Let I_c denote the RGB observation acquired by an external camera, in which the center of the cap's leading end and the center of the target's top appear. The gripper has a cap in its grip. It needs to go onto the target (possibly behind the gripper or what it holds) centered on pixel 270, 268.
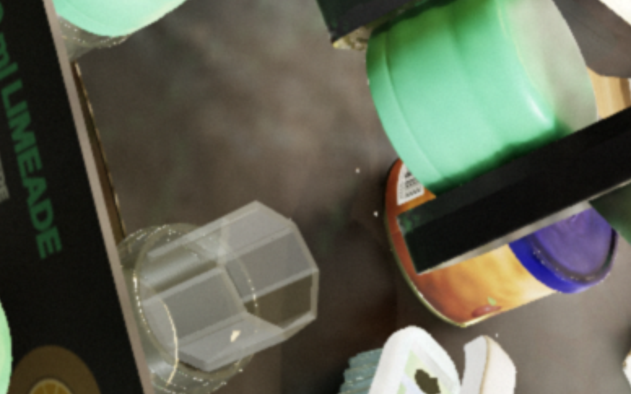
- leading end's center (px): (425, 113)
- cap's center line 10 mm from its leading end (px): (492, 81)
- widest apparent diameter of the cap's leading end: 201 px
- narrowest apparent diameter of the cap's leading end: 85 px
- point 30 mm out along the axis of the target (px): (442, 192)
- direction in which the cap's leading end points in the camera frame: [-0.87, 0.38, 0.30]
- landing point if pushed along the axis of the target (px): (228, 208)
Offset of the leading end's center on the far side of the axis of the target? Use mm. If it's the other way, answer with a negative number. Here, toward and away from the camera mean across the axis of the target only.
-2.5
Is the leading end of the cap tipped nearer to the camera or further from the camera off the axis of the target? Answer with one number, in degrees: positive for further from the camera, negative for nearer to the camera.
-4.1
